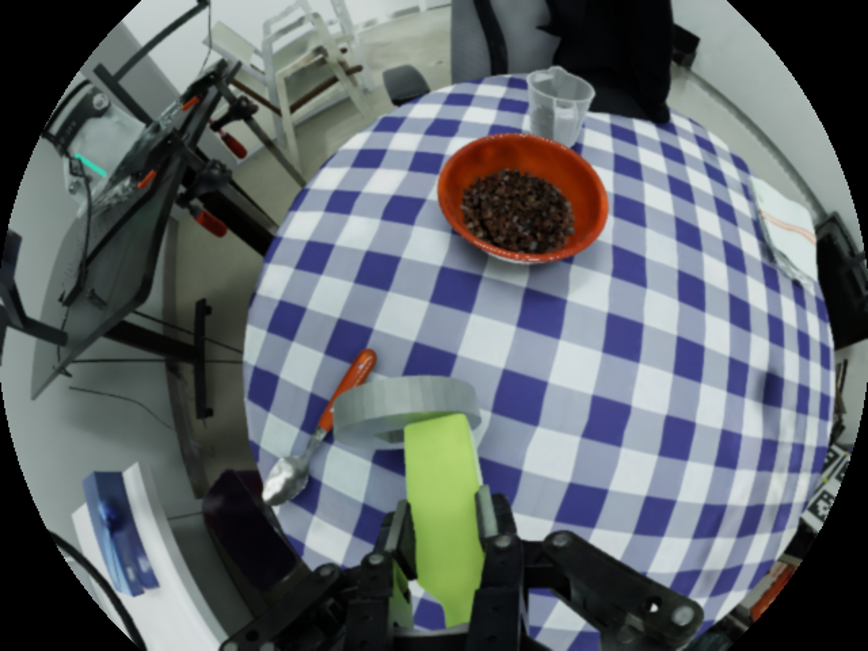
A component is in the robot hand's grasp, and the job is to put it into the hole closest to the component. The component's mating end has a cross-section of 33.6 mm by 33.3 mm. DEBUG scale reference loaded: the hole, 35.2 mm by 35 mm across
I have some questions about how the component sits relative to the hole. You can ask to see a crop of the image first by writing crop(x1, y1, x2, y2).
crop(280, 351, 580, 651)
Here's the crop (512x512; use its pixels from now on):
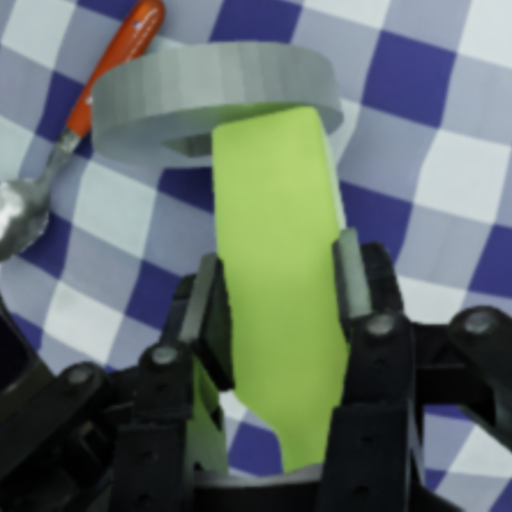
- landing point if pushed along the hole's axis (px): (272, 124)
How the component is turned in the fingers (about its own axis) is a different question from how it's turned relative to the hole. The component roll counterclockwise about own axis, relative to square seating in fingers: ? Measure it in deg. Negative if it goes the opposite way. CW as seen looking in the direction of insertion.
+2
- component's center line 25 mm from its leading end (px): (282, 206)
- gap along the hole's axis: 4.1 mm
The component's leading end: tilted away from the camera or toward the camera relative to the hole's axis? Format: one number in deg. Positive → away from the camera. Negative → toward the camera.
+15
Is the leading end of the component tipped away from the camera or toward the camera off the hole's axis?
away
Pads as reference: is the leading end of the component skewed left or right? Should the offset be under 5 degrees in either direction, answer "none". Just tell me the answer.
none
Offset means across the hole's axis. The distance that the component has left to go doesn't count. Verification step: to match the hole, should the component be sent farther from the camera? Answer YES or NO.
YES
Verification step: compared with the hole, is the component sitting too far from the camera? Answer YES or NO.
NO
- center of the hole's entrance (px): (219, 143)
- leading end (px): (274, 136)
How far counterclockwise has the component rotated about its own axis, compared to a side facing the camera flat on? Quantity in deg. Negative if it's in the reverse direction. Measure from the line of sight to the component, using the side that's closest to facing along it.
+11
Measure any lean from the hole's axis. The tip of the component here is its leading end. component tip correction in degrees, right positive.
-3
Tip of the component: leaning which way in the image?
Right
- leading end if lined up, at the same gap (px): (220, 154)
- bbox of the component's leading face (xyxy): [209, 100, 330, 164]
